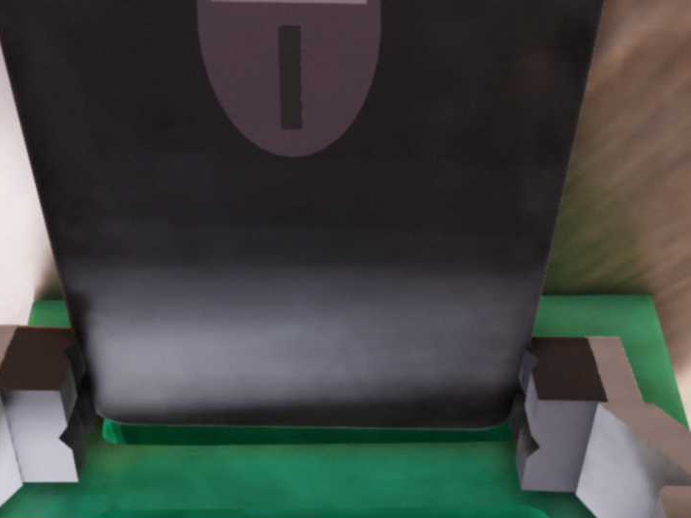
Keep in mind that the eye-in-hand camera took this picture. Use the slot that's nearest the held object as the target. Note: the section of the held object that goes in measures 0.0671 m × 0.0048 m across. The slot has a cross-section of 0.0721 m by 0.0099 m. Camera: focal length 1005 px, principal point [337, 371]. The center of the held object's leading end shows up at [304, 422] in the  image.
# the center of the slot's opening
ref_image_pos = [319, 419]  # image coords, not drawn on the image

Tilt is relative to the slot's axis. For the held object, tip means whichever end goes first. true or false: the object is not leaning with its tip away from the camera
true
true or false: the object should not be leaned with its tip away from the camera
false
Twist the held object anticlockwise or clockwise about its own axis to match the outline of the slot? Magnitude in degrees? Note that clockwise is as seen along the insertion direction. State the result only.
1° anticlockwise
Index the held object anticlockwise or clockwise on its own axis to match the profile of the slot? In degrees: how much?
1° anticlockwise
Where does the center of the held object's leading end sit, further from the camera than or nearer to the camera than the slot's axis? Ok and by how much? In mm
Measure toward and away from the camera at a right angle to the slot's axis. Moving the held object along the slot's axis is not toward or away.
4.1 mm nearer
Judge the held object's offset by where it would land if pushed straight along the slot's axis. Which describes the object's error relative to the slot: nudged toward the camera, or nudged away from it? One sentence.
It's nudged toward the camera.
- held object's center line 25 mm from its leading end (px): [302, 309]
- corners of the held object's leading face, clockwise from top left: [112, 410], [497, 415], [500, 434], [108, 429]
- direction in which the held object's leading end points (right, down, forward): [-0.01, 0.68, 0.73]
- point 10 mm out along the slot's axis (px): [318, 382]
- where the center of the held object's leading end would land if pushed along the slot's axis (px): [305, 440]
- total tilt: 4°
